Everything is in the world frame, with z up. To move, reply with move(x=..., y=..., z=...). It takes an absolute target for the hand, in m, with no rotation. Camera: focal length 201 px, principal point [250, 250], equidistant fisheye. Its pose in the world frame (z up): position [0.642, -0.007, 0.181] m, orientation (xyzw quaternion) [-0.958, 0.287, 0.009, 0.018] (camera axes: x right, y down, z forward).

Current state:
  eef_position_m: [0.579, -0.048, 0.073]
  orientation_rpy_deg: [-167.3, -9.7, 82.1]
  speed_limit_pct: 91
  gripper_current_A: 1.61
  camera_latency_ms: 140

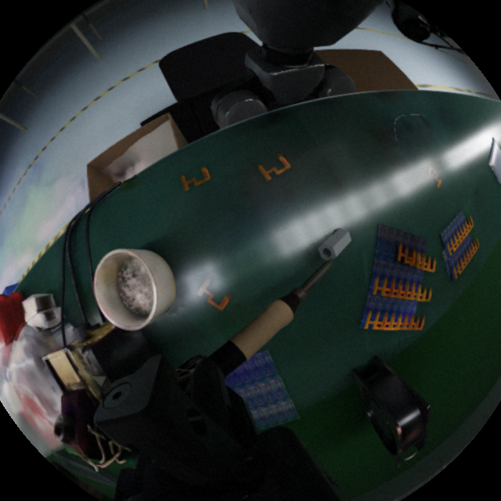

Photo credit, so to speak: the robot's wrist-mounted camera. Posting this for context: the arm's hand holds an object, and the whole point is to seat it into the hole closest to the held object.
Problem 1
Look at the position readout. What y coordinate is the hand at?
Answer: -0.048

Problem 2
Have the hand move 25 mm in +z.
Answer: move(x=0.579, y=-0.048, z=0.098)
